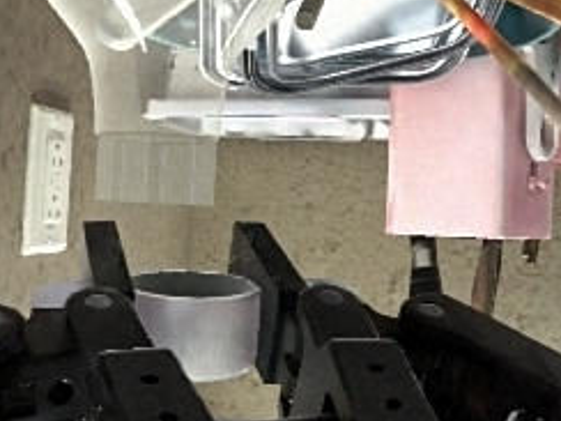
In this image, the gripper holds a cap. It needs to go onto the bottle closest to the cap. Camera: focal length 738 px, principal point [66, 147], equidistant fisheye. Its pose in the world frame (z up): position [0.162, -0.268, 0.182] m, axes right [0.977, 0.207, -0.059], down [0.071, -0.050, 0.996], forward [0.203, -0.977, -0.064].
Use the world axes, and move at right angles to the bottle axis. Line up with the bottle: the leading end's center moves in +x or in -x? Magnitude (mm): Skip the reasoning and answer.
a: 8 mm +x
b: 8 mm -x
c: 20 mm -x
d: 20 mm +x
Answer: b

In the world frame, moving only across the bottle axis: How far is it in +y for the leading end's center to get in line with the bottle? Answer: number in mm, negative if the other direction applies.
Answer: -3

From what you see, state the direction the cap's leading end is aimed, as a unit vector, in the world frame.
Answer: [-0.05, 0.08, -1.00]

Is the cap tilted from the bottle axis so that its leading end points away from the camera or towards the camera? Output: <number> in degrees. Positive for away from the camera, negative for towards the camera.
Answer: -5.3

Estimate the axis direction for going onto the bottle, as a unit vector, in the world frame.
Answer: [0.00, 0.00, -1.00]

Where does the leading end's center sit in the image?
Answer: [189, 283]

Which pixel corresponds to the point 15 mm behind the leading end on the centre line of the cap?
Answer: [185, 352]

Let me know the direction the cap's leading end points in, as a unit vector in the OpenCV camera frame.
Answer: [0.03, -1.00, -0.02]

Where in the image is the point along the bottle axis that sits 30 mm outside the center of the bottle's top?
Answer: [144, 344]

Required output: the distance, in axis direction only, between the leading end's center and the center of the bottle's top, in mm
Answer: 16 mm

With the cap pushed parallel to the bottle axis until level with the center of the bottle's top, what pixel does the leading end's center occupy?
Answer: [194, 205]
